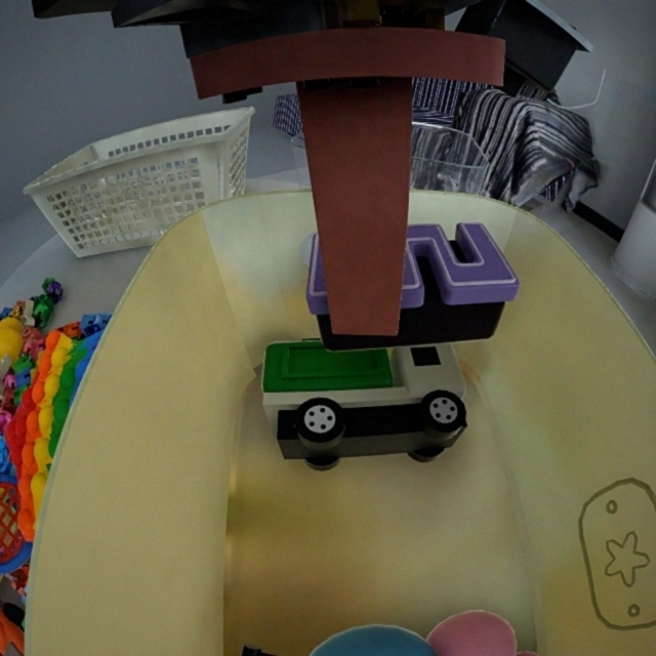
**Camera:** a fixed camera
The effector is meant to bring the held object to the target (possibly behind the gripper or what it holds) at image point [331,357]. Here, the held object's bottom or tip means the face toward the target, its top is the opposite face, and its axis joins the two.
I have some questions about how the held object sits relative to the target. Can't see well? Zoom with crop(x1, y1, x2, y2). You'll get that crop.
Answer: crop(160, 70, 560, 470)
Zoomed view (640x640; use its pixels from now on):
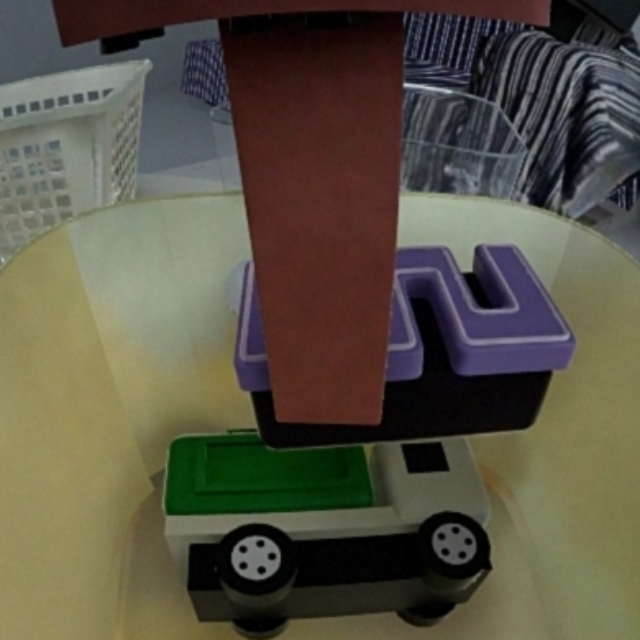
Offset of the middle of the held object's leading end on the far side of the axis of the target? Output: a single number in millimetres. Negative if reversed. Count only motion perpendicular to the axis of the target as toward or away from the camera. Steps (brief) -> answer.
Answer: Bottom at (393, 389), target at (275, 460)
Gap along the axis ≈ 26.3 mm
Pushed straight on, it lands at (377, 455)
Its miss has a component of 17.1 px away from the camera
Scale that way ≈ 2.78 px/mm
Offset = 17.1 / 2.78 = 6.2 mm
=> 6.2
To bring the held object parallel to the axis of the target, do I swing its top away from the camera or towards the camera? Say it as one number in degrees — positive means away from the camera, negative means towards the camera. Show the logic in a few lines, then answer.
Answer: If it were straight, the held object would be seen about 47° from end-on
It's seen about 45° from end-on
Its top leans 47 - 45 = 2° towards the camera, so its bottom points away from the camera
=> 2
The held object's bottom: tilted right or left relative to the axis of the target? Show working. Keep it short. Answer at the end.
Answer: Bottom at (393, 389)
20 mm back along its center line: (395, 325)
If it were straight, that would be at (406, 325)
The difference has a component of 11.4 px left
At about 4.45 px/mm, that's 11.4 / 4.45 = 2.6 mm
Its top leans asin(2.6 / 20) = 7° that way, so its bottom points right
=> right
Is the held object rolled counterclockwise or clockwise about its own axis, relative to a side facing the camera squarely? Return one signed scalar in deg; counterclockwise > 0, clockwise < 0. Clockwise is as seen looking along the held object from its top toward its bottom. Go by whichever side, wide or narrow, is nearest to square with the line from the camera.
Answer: 10
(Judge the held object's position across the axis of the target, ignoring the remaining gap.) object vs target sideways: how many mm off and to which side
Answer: 28.5 mm, right
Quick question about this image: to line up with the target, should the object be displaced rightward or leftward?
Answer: It should be displaced leftward.
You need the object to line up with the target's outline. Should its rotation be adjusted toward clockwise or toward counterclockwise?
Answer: It should be adjusted toward counterclockwise.
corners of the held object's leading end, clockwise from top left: (269, 352), (493, 336), (533, 434), (264, 455)
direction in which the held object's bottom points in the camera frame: [0.14, 0.68, 0.72]
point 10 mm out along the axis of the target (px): (275, 437)
